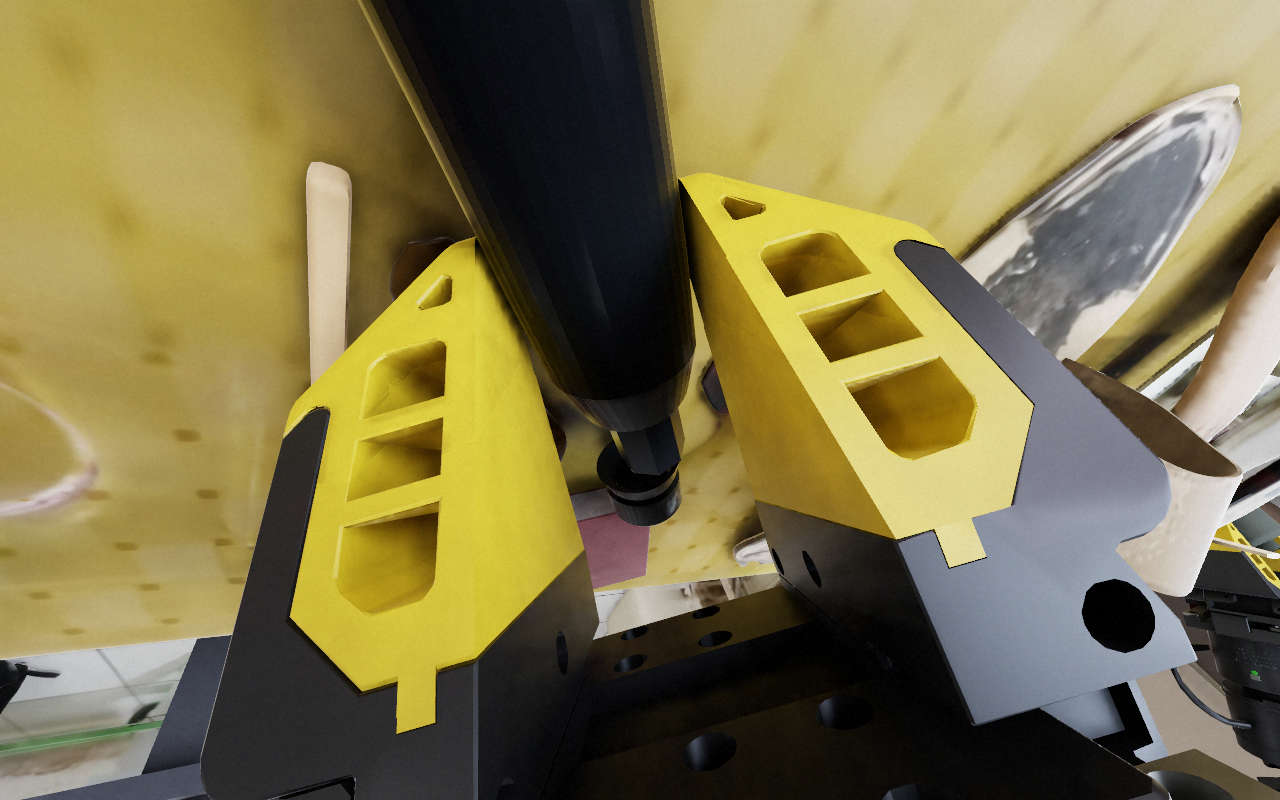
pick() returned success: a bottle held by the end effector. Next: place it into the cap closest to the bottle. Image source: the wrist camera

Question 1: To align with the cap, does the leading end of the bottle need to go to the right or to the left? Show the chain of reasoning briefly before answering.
Leading end at [652, 448], cap at [638, 459]
Gap along the axis ≈ 10.1 mm
Pushed straight in, it lands at [656, 468]
Its miss has a component of 15.9 px to the right
Scale that way ≈ 3.28 px/mm
Offset = 15.9 / 3.28 = 4.8 mm
Answer: left

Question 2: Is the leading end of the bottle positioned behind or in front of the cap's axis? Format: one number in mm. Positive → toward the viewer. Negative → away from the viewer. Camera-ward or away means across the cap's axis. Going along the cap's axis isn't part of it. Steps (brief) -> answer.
Leading end at [652, 448], cap at [638, 459]
Gap along the axis ≈ 10.1 mm
Pushed straight in, it lands at [656, 468]
Its miss has a component of 12.0 px toward the viewer
Scale that way ≈ 2.68 px/mm
Offset = 12.0 / 2.68 = 4.5 mm
Answer: 4.5

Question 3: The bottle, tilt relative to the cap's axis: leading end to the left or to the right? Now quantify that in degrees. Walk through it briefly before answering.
Leading end at [652, 448]
50 mm back along its center line: [609, 302]
If it were straight, that would be at [626, 298]
The difference has a component of 17.8 px to the left
At about 4.94 px/mm, that's 17.8 / 4.94 = 3.6 mm
Its back end leans asin(3.6 / 50) = 4° that way, so its leading end points to the right
Answer: right, 4 deg

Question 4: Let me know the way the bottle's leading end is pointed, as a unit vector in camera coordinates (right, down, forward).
[0.20, 0.67, 0.72]

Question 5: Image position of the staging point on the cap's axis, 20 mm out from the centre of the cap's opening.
[629, 417]

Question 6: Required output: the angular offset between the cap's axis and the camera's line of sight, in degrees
37 deg
